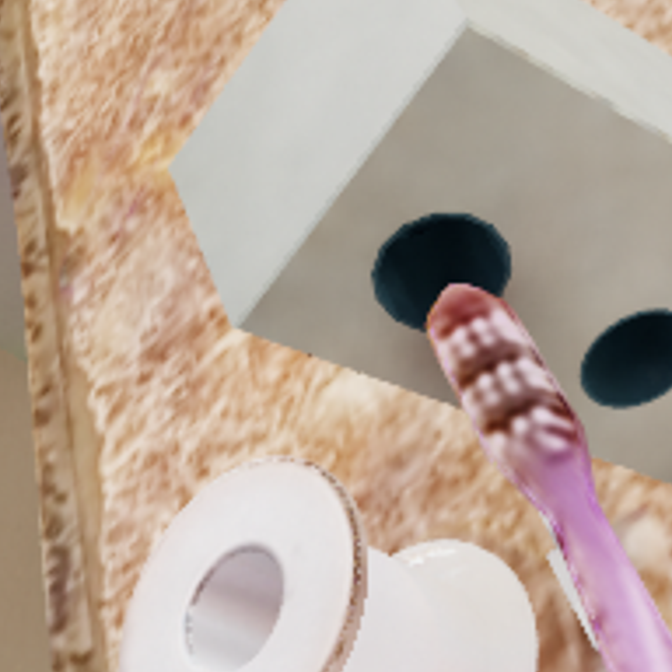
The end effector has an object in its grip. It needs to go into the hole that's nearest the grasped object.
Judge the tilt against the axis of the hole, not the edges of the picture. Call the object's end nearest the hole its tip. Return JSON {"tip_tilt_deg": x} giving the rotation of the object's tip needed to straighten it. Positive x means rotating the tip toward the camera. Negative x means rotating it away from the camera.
{"tip_tilt_deg": -6}
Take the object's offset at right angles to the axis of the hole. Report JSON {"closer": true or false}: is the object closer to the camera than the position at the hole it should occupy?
{"closer": false}
